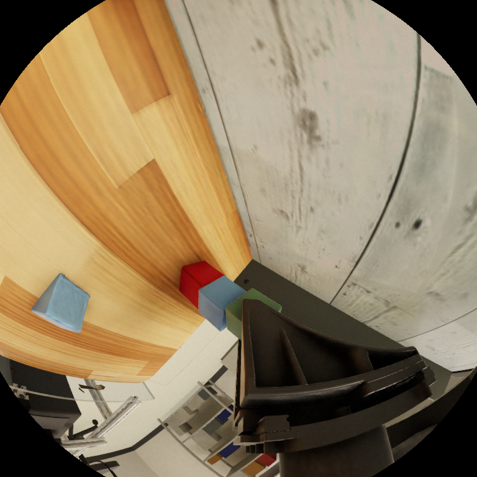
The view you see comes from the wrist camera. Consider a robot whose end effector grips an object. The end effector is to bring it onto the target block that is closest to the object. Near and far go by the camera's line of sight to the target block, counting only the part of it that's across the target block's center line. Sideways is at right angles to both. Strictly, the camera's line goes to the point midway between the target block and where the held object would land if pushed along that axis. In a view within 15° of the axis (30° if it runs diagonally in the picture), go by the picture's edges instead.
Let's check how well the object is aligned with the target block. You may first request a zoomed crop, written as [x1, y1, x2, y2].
[190, 250, 290, 350]
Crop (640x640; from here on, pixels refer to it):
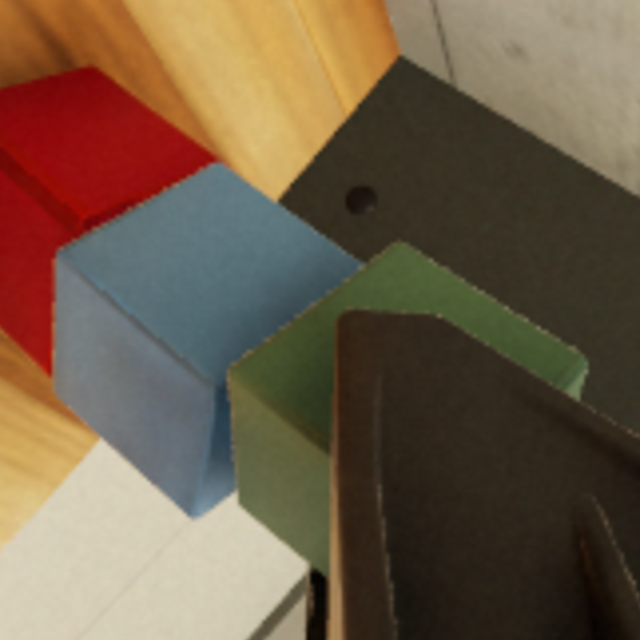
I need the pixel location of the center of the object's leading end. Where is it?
[314, 374]
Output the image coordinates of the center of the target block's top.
[286, 402]
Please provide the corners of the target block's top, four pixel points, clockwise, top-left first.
[218, 389], [381, 271], [341, 412], [194, 527]
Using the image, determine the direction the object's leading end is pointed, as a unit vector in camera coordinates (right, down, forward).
[-0.72, -0.36, 0.60]
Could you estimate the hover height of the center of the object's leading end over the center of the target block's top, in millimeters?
1.9 mm
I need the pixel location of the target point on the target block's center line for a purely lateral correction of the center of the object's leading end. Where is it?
[297, 411]
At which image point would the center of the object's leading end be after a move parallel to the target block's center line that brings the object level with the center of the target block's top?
[303, 365]
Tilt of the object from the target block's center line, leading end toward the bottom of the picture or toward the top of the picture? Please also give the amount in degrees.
0 deg
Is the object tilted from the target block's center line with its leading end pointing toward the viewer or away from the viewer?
Away
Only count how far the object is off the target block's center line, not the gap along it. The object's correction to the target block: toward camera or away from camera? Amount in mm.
Away from camera, 4.0 mm.
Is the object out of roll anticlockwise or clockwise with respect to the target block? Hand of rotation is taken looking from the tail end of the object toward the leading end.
Anticlockwise
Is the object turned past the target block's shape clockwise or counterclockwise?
counterclockwise
